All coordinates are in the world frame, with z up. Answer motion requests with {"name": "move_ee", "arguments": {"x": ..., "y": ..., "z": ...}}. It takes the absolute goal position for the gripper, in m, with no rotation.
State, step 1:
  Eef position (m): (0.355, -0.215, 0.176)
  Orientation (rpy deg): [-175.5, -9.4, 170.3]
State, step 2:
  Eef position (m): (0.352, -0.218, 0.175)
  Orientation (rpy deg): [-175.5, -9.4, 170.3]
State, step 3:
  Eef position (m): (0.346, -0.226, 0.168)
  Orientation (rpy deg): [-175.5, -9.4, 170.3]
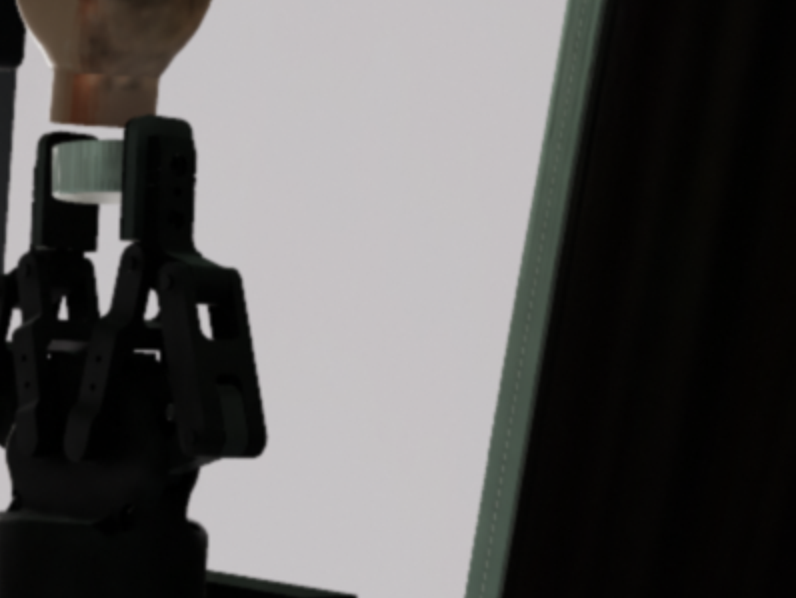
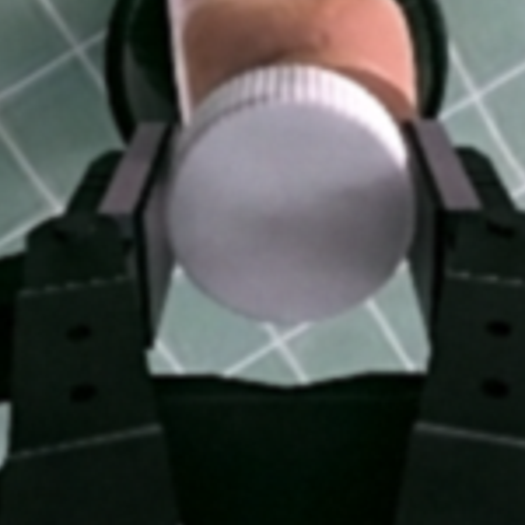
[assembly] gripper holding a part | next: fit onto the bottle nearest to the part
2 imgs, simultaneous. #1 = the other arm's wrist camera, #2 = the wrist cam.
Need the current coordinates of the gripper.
(0.346, -0.226, 0.168)
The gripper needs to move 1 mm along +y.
{"name": "move_ee", "arguments": {"x": 0.346, "y": -0.225, "z": 0.168}}
